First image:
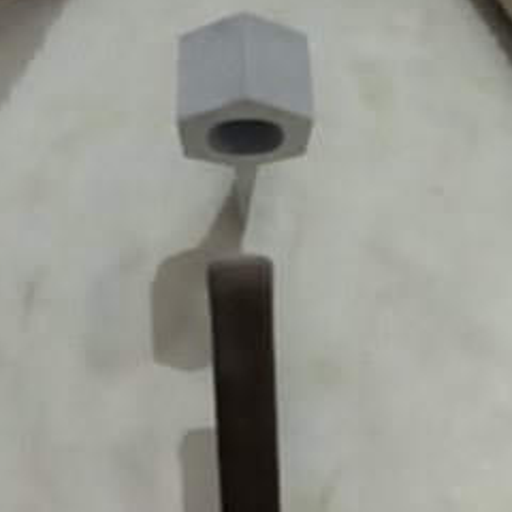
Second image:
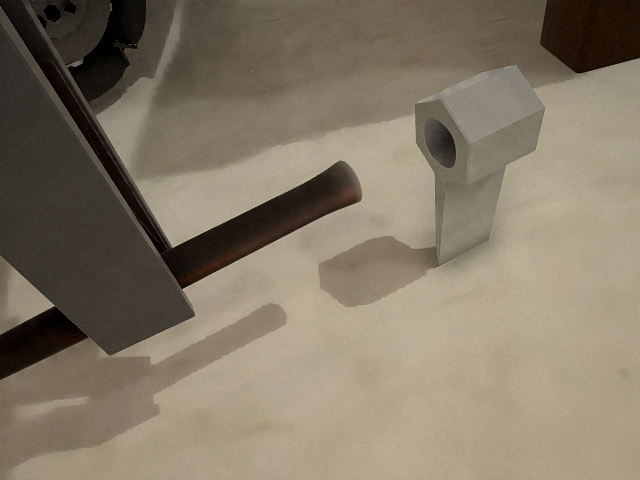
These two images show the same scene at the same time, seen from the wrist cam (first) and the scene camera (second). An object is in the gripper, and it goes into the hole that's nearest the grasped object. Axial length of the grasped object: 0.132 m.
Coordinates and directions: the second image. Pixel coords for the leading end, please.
[353, 179]
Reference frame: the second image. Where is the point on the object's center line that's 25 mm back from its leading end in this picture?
[267, 222]
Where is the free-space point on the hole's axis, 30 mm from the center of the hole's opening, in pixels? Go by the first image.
[249, 285]
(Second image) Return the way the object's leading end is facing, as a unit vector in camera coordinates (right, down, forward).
[0.88, -0.46, 0.16]
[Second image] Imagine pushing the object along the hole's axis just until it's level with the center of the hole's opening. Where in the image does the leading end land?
[435, 140]
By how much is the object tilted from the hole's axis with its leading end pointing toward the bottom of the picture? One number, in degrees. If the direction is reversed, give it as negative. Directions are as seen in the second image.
-1
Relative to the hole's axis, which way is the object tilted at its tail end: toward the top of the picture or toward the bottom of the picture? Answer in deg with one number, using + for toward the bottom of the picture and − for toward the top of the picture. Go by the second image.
1
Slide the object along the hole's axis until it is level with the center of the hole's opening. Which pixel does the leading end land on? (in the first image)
[236, 138]
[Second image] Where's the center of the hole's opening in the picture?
[439, 143]
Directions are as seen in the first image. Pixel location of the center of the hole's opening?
[245, 138]
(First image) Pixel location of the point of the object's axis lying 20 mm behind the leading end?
[244, 373]
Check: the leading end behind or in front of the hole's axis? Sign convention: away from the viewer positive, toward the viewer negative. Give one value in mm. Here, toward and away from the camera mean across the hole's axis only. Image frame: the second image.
1.1
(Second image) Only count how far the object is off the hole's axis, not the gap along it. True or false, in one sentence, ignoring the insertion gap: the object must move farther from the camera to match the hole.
False, it must not move farther from the camera.
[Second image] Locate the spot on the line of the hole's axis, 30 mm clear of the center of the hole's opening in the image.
[340, 190]
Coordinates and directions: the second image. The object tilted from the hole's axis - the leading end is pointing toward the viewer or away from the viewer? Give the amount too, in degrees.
0°
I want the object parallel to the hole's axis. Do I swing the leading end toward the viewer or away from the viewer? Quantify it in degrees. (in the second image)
0°
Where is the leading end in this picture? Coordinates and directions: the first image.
[239, 259]
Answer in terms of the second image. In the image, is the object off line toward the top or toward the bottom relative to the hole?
Toward the top
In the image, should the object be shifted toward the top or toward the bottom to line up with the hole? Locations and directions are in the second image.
Toward the bottom
